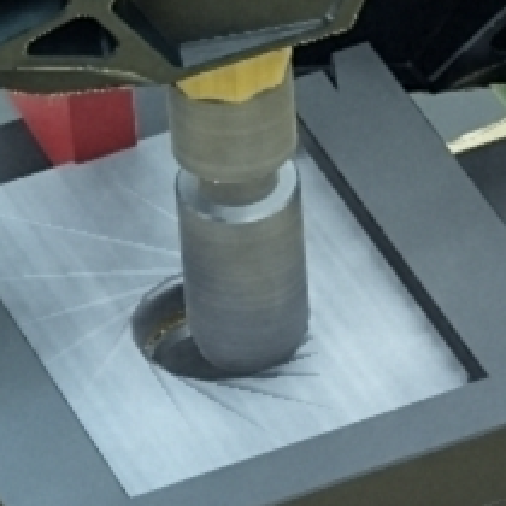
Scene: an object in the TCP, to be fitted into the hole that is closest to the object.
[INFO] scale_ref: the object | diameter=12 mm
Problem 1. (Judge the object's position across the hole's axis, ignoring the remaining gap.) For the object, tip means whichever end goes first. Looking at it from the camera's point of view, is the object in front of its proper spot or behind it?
front
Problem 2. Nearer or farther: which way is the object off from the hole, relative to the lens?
Nearer
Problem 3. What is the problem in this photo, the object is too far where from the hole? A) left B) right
B
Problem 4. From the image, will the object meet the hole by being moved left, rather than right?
Yes
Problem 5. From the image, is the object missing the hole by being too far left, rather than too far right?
No
